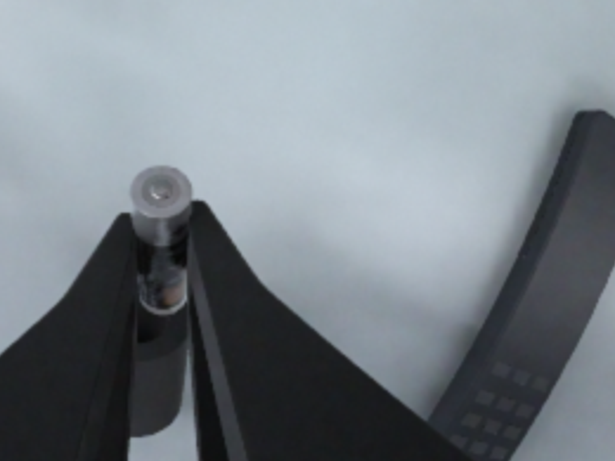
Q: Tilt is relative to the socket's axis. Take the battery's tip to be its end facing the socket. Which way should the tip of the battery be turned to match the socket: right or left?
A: Left

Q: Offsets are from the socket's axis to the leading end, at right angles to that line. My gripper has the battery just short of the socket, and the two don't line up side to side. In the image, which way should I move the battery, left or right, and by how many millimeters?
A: Left, 5.8 mm

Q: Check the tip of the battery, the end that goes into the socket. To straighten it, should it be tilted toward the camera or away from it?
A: Toward the camera

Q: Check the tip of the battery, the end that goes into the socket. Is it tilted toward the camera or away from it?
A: Away from it

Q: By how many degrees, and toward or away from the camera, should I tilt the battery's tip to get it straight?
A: 17 degrees, toward the camera.
